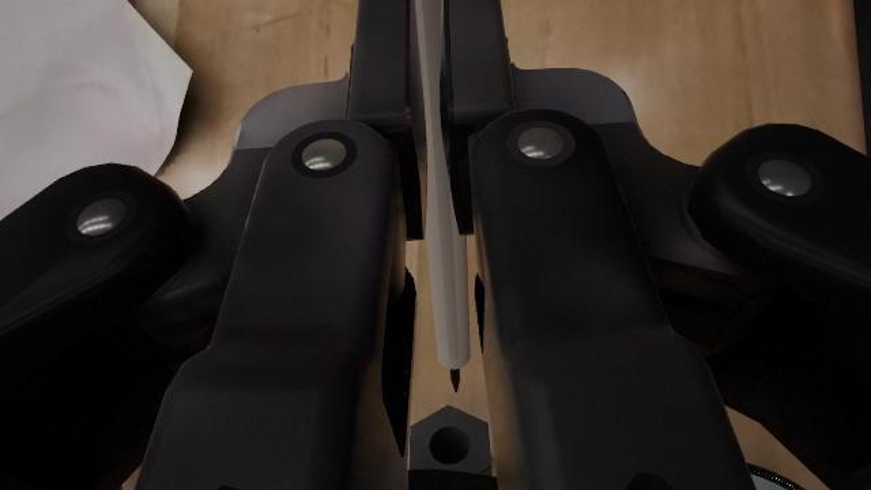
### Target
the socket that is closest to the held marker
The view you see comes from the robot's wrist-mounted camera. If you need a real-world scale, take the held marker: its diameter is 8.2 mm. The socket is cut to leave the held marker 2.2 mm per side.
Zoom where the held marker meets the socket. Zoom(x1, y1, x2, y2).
zoom(360, 300, 550, 490)
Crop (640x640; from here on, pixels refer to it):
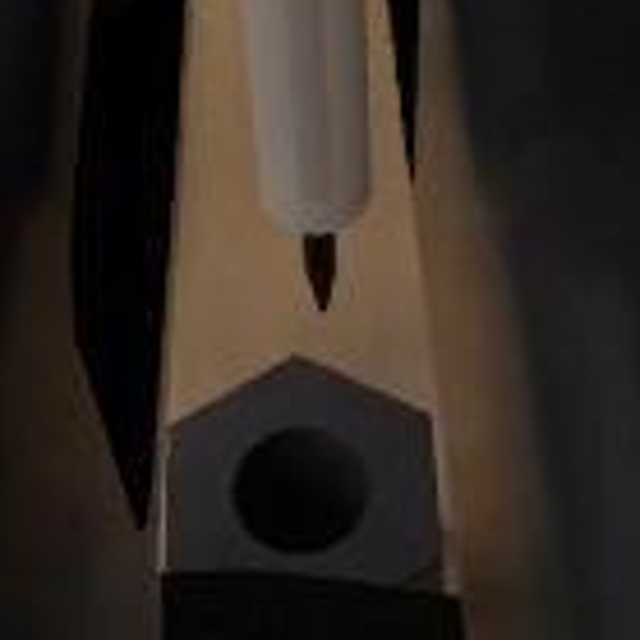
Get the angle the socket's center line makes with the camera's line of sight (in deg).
27.7°
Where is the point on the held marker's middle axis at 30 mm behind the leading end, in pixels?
(307, 67)
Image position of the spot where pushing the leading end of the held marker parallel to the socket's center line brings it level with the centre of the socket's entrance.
(343, 506)
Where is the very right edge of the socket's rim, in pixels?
(368, 481)
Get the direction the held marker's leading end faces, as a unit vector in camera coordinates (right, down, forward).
[0.06, 0.73, 0.68]
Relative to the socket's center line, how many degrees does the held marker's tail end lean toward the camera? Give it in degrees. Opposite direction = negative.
0.0
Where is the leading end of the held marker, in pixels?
(323, 308)
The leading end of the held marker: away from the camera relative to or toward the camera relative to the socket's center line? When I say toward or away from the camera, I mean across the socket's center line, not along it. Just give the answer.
toward
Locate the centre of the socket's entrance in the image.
(300, 489)
